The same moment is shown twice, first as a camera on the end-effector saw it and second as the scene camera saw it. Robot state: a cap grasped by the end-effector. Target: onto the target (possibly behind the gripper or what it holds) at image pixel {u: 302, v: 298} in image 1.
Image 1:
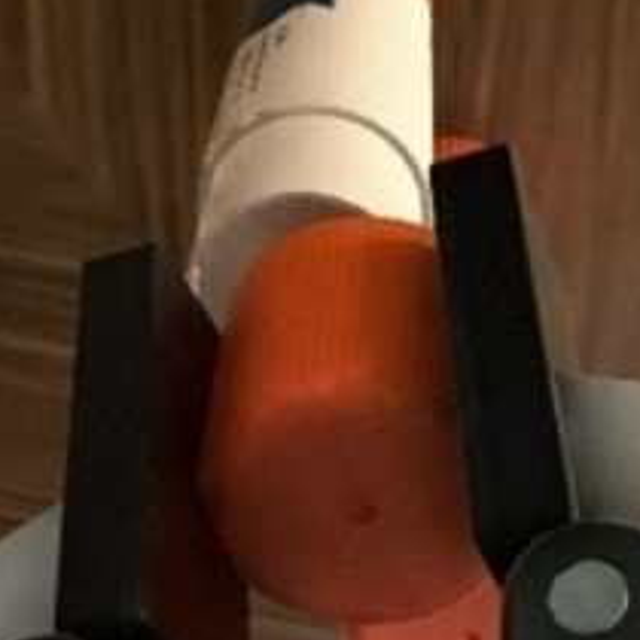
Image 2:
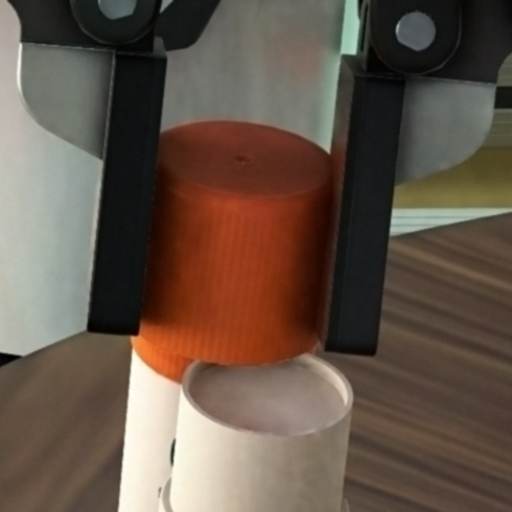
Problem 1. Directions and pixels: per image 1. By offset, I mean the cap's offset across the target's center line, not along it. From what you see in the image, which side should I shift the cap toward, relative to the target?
The left
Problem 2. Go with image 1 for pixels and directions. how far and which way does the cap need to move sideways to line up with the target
6.9 mm left
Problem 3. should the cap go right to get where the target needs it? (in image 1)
no
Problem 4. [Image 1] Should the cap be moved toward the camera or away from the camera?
away from the camera
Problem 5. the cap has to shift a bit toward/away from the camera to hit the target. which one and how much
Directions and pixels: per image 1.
away, 2.2 mm
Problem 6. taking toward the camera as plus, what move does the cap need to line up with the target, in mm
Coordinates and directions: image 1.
-2.2 mm
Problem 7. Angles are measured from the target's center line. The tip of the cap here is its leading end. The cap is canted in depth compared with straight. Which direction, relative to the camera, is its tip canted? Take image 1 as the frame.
Toward the camera
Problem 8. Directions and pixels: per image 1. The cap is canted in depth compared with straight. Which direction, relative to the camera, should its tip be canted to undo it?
Away from the camera
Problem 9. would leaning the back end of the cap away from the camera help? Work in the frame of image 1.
no
